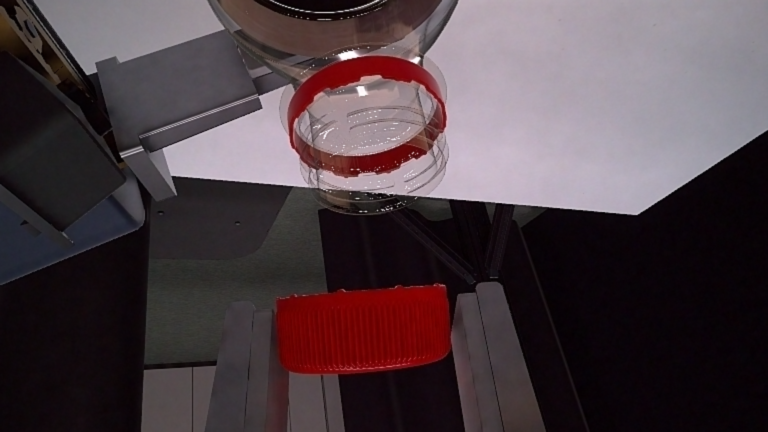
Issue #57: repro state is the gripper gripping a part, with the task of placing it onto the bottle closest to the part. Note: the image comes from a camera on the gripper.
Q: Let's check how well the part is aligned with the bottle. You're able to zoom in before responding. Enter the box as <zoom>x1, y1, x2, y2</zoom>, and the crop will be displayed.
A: <zoom>160, 60, 510, 410</zoom>
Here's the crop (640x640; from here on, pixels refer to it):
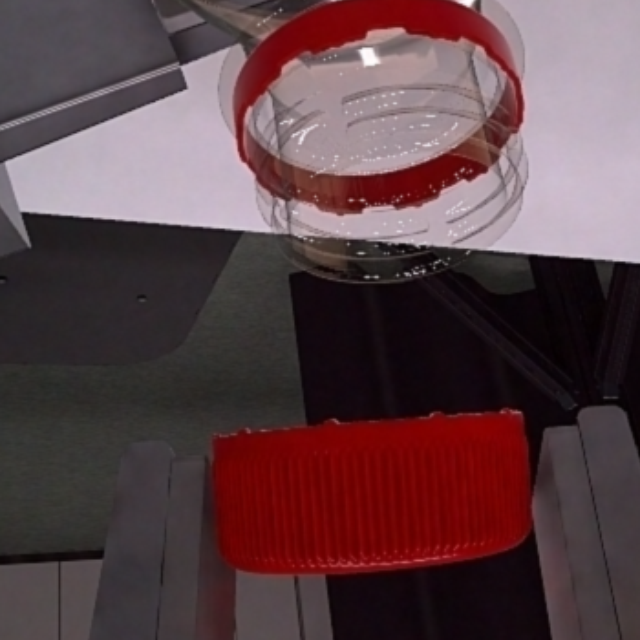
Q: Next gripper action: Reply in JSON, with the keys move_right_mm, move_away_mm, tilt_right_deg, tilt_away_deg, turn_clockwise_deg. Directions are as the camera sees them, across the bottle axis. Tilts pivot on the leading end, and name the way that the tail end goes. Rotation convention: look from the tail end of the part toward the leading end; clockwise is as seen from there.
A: {"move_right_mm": 6.3, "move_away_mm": -7.4, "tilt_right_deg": 5, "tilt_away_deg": -19, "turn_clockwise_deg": 0}
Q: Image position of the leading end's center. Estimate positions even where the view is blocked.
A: [368, 421]
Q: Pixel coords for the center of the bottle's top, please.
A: [399, 221]
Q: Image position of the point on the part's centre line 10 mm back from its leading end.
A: [376, 527]
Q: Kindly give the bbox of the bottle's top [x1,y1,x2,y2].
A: [272, 142, 524, 284]
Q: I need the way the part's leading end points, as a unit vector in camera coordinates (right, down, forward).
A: [-0.08, -0.98, 0.16]
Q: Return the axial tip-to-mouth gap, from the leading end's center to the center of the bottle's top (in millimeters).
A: 17.2
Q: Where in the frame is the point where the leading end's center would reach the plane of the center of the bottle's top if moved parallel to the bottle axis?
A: [344, 268]
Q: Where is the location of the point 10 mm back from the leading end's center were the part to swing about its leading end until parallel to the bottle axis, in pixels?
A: [384, 522]
